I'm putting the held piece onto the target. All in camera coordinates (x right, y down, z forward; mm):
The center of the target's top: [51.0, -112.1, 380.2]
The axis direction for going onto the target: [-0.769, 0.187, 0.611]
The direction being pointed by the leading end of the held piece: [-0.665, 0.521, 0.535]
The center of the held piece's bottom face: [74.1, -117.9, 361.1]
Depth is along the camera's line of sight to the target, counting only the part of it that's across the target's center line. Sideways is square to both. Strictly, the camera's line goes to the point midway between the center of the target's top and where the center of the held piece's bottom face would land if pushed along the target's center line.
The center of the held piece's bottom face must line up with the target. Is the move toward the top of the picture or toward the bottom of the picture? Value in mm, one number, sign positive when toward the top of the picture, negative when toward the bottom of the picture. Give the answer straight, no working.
0
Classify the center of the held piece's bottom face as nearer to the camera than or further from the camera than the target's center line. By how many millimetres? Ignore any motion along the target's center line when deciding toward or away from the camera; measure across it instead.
nearer, 1 mm
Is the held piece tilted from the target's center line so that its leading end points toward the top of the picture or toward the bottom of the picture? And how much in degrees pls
down, 18.9°
